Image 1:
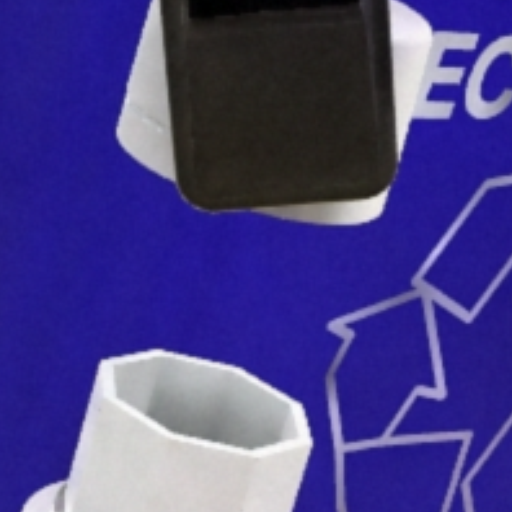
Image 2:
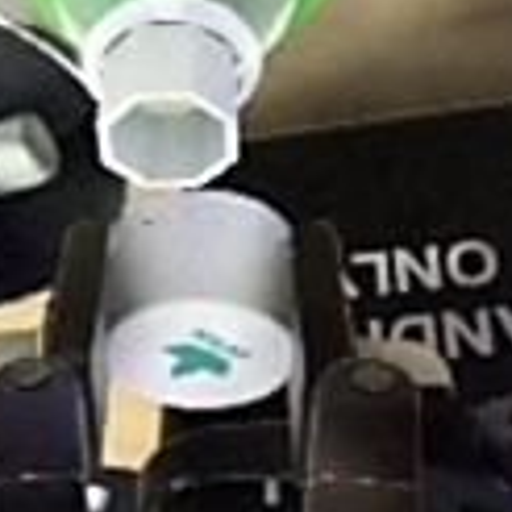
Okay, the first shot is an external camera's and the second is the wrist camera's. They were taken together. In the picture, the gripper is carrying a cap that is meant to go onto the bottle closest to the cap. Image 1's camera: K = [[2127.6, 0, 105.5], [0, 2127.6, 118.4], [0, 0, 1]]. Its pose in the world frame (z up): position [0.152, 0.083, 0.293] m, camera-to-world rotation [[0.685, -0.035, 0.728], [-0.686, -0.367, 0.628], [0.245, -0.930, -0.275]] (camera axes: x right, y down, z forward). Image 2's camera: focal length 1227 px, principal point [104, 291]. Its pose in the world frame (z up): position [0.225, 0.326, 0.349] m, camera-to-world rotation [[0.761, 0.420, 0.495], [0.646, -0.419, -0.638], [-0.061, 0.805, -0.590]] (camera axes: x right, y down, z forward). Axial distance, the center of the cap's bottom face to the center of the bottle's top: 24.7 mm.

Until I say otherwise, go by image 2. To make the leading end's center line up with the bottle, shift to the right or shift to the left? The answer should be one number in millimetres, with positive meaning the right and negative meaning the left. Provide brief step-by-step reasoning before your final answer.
Leading end at [200, 249], bottle at [167, 142]
Gap along the axis ≈ 24.7 mm
Pushed straight on, it lands at [202, 135]
Its miss has a component of 35.2 px to the right
Scale that way ≈ 5.87 px/mm
Offset = 35.2 / 5.87 = 6.0 mm
Final answer: -6.0
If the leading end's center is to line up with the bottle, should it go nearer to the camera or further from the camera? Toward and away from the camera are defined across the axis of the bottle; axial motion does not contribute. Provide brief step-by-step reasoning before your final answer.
Image 2: leading end at [200, 249], bottle at [167, 142]
Image 1: leading end at [248, 170], bottle at [205, 401]
Let g be the gap along the axis, d the offset away from image 2's camera, and s the offset to the right in image 2
s ≈ 6.0 mm
In image 2 it looks 16.7 mm out along the axis: 0.73 g + 0.68 d - 0.01 s = 16.7
In image 1 it looks -2.4 mm across the axis (right is positive): 0.99 d - 0.11 s = -2.4
Solving: g = 24.6 mm, d = -1.8 mm
Final answer: further
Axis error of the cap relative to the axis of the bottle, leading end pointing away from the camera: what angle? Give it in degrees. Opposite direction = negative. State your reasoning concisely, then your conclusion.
If it were straight, the cap would be seen about 52° from end-on
It's seen about 52° from end-on
Its rear end leans 52 - 52 = 0°
Final answer: 0
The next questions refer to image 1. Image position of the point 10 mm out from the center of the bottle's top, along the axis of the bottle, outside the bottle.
[229, 317]
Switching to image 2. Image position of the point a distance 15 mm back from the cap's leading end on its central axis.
[199, 328]
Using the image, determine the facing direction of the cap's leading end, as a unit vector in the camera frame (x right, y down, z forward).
[0.05, -0.81, 0.58]
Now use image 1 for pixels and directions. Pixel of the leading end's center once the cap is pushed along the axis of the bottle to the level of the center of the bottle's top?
[190, 375]
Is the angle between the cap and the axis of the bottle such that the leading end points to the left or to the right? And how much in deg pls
1° left
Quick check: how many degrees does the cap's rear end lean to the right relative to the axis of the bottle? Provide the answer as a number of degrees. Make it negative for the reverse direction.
+1
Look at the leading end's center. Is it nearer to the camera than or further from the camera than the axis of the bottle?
further
